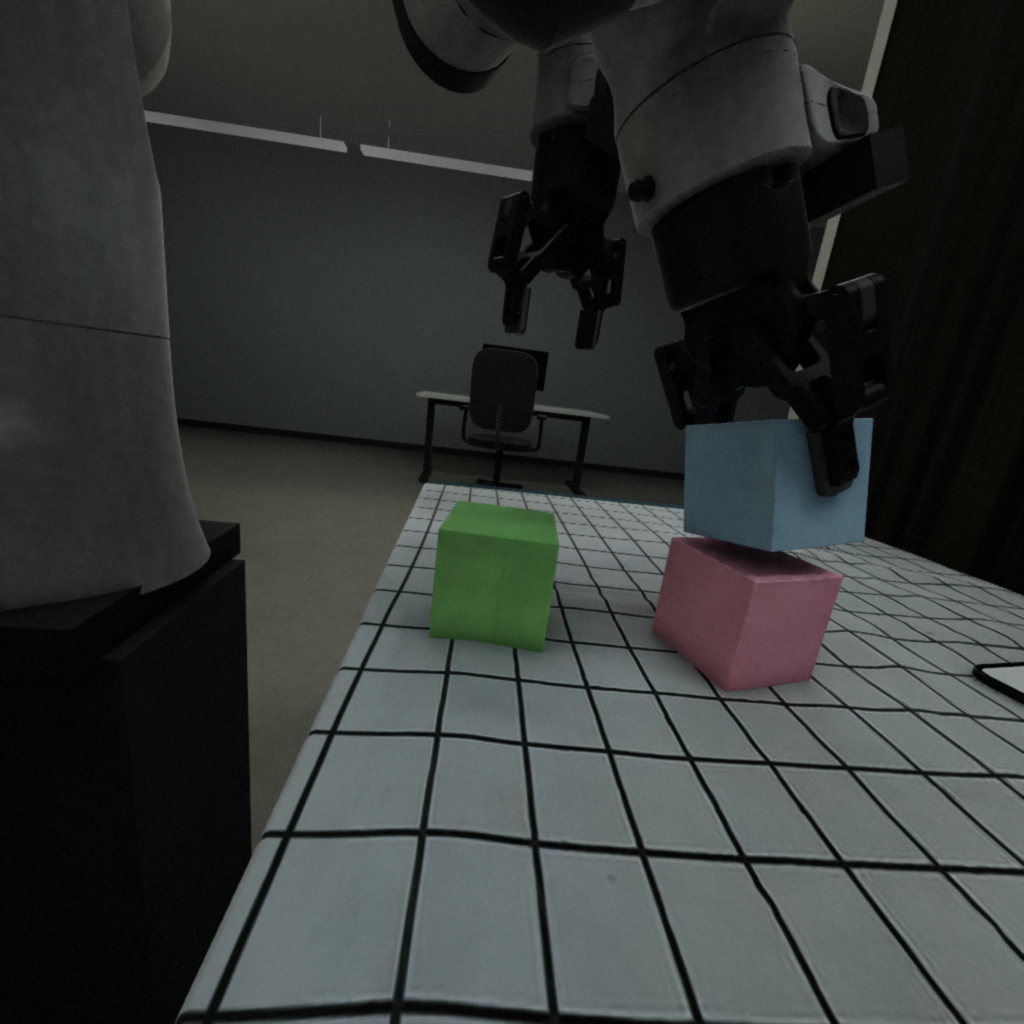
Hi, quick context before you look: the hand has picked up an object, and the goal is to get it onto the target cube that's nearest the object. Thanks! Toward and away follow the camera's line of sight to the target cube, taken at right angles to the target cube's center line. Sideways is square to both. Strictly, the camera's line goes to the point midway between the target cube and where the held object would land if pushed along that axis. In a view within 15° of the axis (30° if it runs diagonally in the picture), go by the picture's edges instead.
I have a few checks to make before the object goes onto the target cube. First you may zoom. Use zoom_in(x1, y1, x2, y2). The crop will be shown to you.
zoom_in(590, 320, 940, 670)
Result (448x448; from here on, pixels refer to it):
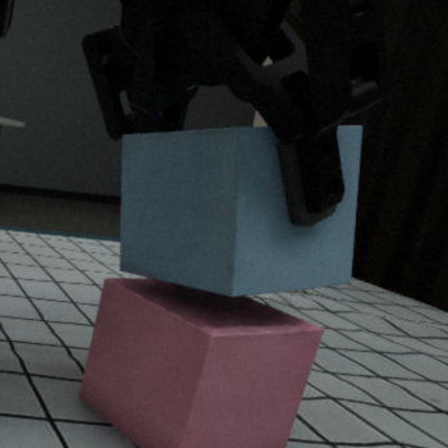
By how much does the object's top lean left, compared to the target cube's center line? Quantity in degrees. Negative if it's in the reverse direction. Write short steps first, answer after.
Lower end at (227, 277)
50 mm back along its center line: (232, 175)
If it were straight, that would be at (254, 177)
The difference has a component of 22.7 px left
At about 2.38 px/mm, that's 22.7 / 2.38 = 9.5 mm
Its top leans asin(9.5 / 50) = 11° that way, so its lower end points right
So: 11
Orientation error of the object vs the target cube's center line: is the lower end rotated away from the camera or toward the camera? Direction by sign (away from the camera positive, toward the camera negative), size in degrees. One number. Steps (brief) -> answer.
If it were straight, the object would be seen about 78° from end-on
It's seen about 79° from end-on
Its top leans 79 - 78 = 1° away from the camera, so its lower end points toward the camera
So: -1
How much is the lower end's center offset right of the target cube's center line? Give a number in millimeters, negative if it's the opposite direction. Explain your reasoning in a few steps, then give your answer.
Lower end at (227, 277), target cube at (208, 301)
Gap along the axis ≈ 12.8 mm
Pushed straight on, it lands at (220, 302)
Its miss has a component of 12.6 px right
Scale that way ≈ 2.28 px/mm
Offset = 12.6 / 2.28 = 5.5 mm
So: 5.5
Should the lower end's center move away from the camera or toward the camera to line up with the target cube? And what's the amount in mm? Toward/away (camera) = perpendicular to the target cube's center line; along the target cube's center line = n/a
Unclear from this view: somewhere between 6.0 mm toward and 5.0 mm away. I'd look again from closer, or from another side.
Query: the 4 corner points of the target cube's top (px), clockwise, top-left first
(103, 277), (204, 277), (327, 329), (212, 333)
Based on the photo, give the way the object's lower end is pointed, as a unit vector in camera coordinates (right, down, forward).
[0.03, 0.99, 0.14]
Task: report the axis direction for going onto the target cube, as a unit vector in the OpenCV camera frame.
[-0.12, 0.96, 0.25]
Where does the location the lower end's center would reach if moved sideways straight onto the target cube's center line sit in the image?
(214, 276)
